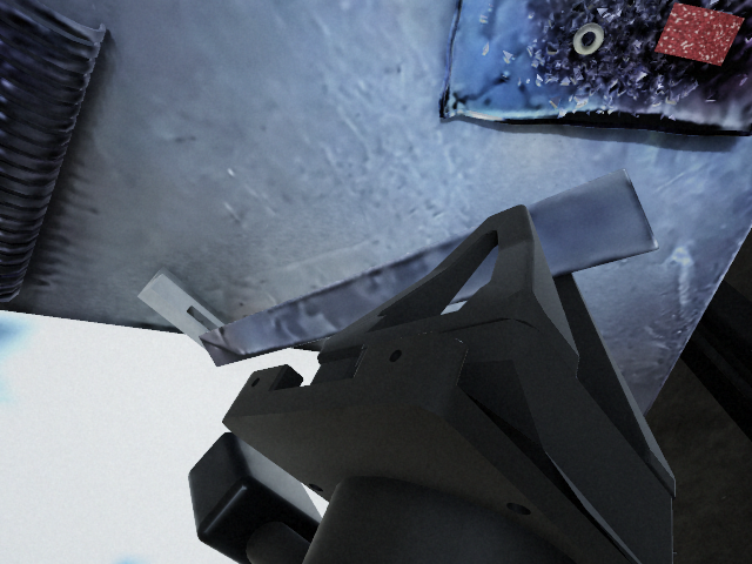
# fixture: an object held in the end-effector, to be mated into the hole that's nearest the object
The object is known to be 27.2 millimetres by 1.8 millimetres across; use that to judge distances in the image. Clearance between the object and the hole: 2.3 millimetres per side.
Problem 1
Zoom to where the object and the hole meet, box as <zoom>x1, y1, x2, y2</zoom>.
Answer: <zoom>120, 280, 280, 440</zoom>
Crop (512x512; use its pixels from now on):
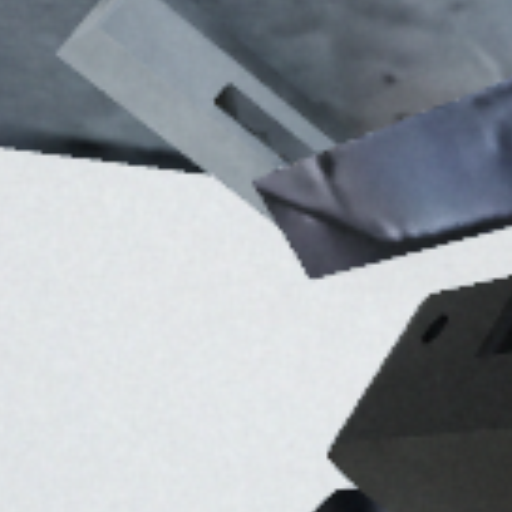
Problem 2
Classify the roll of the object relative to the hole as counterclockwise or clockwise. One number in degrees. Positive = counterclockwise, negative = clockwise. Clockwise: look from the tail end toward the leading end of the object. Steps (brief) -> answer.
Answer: Across its leading end, its midline runs from (254, 181) to (311, 278)
Matched to the hole, that would run from (238, 194) to (326, 263)
So it's rolled about 21° clockwise
Answer: -21
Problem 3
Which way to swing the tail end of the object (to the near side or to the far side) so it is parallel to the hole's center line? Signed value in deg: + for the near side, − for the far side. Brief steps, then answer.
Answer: If it were straight, the object would be seen about 24° from end-on
It's seen about 25° from end-on
Its tail end leans 25 - 24 = 1° to the far side, so its leading end points to the near side
Answer: 1
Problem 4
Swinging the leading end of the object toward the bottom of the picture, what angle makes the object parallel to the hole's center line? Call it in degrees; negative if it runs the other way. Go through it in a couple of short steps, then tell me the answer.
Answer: Leading end at (283, 229)
50 mm back along its center line: (386, 195)
If it were straight, that would be at (383, 195)
The difference has a component of 1.3 px toward the bottom of the picture
At about 4.8 px/mm, that's 1.3 / 4.8 = 0.3 mm
Its tail end leans asin(0.3 / 50) = 0° that way
Answer: 0
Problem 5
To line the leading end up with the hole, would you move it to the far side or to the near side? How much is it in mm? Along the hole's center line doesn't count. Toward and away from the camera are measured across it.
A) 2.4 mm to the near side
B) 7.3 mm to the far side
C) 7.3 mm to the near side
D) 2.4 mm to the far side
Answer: B
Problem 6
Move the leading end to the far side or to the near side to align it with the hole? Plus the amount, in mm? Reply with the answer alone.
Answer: far side, 7.3 mm
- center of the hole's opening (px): (273, 135)
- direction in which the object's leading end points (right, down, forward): [-0.68, 0.24, 0.69]
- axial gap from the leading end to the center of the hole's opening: 1.7 mm
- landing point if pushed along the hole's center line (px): (280, 230)
